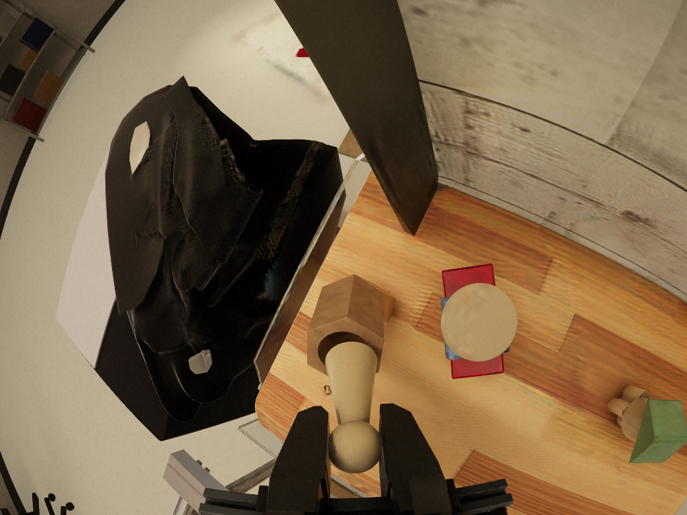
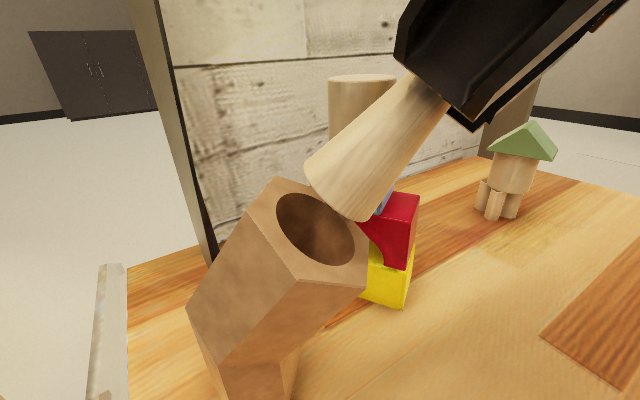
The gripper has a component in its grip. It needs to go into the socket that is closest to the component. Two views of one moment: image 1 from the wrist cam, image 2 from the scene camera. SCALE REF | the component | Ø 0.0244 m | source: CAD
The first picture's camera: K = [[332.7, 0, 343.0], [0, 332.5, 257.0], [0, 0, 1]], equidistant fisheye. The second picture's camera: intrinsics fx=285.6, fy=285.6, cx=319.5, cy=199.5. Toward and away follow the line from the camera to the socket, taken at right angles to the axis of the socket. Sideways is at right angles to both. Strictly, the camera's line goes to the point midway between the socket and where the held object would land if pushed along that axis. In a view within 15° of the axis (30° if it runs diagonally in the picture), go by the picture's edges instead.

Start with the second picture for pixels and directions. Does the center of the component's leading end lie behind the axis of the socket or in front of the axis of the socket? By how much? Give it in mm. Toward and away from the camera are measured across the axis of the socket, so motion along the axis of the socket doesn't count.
behind, 5.1 mm
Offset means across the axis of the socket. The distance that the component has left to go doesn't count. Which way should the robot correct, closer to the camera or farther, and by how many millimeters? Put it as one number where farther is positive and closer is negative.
-5.1 mm
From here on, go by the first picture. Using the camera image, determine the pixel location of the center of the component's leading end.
(351,361)
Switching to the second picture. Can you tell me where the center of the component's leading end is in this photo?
(336,190)
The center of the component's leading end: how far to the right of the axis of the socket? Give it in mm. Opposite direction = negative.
-2.3
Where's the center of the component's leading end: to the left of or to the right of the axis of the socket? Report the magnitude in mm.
left, 2.3 mm
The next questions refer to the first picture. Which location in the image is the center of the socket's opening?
(344,353)
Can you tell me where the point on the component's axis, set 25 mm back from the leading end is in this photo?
(352,399)
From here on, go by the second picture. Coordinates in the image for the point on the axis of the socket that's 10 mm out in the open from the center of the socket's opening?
(337,202)
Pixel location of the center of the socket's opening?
(317,226)
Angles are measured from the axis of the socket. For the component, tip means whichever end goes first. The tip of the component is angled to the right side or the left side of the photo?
It is angled to the left side.
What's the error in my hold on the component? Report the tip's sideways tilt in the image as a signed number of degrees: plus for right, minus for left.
-2.8°
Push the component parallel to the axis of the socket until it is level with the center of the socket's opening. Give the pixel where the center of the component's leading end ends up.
(317,214)
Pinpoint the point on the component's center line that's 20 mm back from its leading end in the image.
(385,137)
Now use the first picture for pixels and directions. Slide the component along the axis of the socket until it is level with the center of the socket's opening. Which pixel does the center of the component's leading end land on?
(352,348)
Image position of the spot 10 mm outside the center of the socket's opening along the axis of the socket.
(342,366)
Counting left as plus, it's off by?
-3.9 mm
